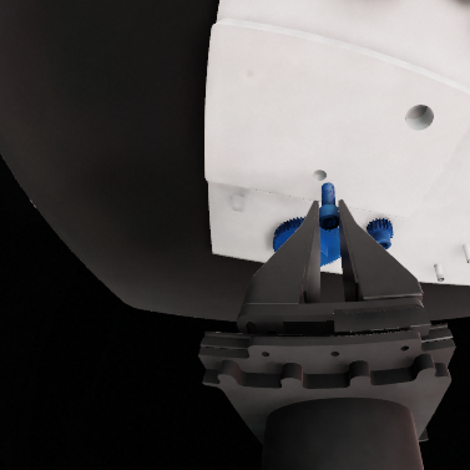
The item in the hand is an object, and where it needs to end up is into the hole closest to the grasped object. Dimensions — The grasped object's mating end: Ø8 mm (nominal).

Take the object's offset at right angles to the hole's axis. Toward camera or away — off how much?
2 mm toward the camera.
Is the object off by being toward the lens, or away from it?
Toward the lens, 2 mm.
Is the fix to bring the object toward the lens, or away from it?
Away from the lens, 2 mm.
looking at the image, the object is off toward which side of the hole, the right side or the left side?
the right side
